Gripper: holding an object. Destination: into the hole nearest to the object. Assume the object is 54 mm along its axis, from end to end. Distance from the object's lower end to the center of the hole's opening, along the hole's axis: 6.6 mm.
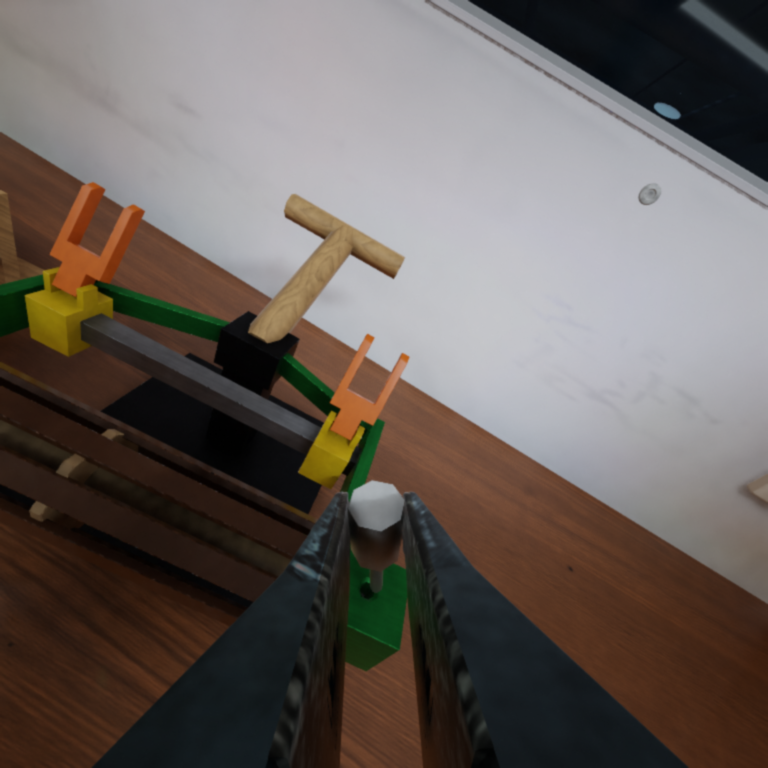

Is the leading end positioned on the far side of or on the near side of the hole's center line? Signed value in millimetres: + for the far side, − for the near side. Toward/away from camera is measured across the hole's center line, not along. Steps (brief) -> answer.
Leading end at (376, 590), hole at (368, 589)
Gap along the axis ≈ 6.6 mm
Pushed straight in, it lands at (368, 597)
Its miss has a component of 4.7 px to the near side
Scale that way ≈ 2.5 px/mm
Offset = 4.7 / 2.5 = 1.9 mm
Final answer: -1.9

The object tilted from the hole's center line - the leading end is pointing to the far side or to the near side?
Far side

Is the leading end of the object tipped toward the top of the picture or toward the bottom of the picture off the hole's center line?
Down

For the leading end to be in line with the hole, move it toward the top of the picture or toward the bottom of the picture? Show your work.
Leading end at (376, 590), hole at (368, 589)
Gap along the axis ≈ 6.6 mm
Pushed straight in, it lands at (368, 597)
Its miss has a component of 6.3 px toward the bottom of the picture
Scale that way ≈ 2.97 px/mm
Offset = 6.3 / 2.97 = 2.1 mm
Final answer: Up

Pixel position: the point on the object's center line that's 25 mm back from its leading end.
(376, 557)

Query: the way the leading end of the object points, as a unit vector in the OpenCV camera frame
[-0.01, 0.78, 0.62]

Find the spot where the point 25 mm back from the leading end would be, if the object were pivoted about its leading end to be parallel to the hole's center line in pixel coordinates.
(410, 559)
